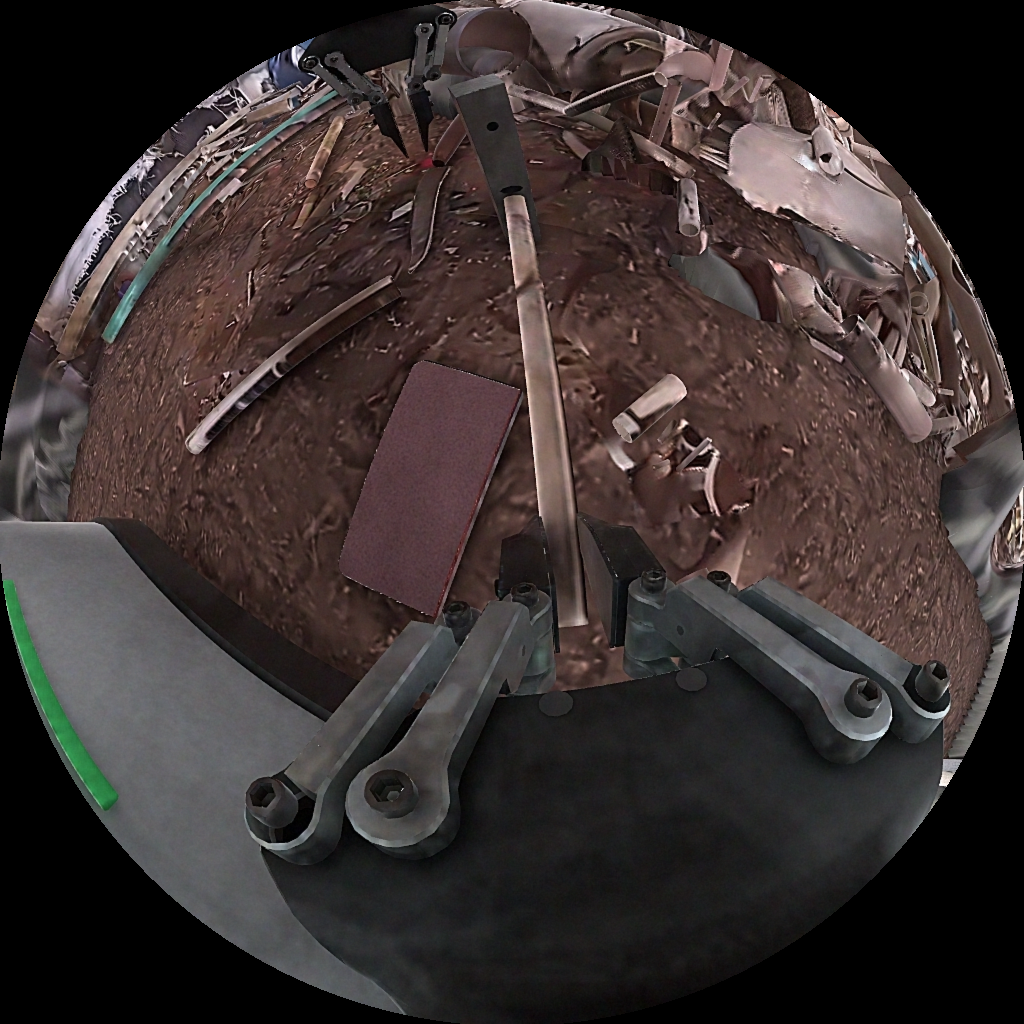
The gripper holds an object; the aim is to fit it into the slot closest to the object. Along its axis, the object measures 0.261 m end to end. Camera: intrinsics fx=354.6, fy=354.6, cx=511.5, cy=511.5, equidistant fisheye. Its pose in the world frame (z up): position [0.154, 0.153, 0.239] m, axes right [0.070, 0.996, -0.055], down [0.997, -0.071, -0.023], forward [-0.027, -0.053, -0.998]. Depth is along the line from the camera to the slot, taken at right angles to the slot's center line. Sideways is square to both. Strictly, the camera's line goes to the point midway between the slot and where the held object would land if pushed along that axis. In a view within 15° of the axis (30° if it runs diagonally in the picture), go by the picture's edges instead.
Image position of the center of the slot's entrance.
x=511, y=189

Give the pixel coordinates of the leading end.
x=513, y=197

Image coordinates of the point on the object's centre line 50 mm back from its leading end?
x=520, y=231

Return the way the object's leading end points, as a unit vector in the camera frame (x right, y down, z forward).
[-0.07, -0.97, 0.22]

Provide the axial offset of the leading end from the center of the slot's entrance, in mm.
11.3 mm

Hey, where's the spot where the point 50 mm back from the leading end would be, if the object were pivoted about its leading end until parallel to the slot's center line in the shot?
x=537, y=240

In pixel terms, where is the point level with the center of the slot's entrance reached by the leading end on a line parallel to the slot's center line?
x=509, y=189

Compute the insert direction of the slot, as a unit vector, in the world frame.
[-0.98, -0.22, 0.00]

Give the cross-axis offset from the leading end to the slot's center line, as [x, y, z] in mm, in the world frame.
[-0.4, 1.7, -0.2]

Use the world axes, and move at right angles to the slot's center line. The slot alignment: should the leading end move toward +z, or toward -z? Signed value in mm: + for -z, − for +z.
0.2

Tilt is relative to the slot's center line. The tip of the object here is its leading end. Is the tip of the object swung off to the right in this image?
Yes.

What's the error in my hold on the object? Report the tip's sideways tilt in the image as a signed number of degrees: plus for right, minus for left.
7.5°

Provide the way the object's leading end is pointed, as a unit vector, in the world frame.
[-0.98, -0.01, -0.20]

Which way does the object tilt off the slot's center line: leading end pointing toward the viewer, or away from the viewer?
Away

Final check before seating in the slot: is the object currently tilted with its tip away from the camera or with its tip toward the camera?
It is tilted with its tip 14.7° away from the camera.

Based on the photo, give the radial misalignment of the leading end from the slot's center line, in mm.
1.8 mm
